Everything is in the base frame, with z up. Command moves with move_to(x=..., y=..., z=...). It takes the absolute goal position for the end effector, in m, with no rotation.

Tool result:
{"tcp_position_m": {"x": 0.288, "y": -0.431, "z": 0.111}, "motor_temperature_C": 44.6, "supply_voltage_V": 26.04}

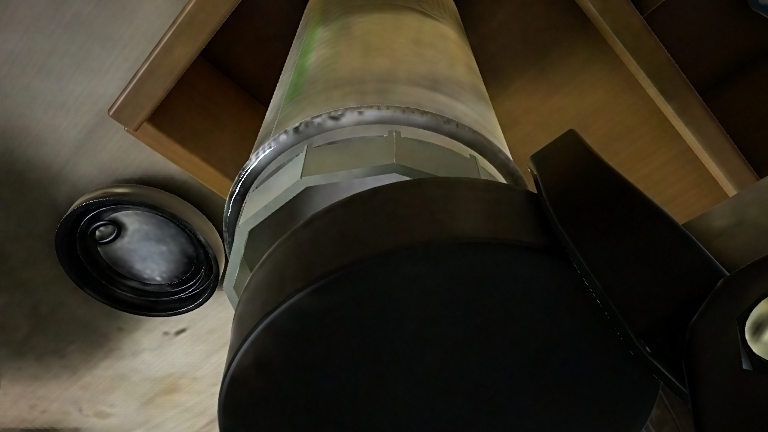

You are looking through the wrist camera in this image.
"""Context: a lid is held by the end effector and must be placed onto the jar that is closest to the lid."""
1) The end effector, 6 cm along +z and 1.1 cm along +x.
move_to(x=0.299, y=-0.431, z=0.171)
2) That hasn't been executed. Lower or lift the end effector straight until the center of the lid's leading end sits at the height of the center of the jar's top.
move_to(x=0.288, y=-0.431, z=0.103)
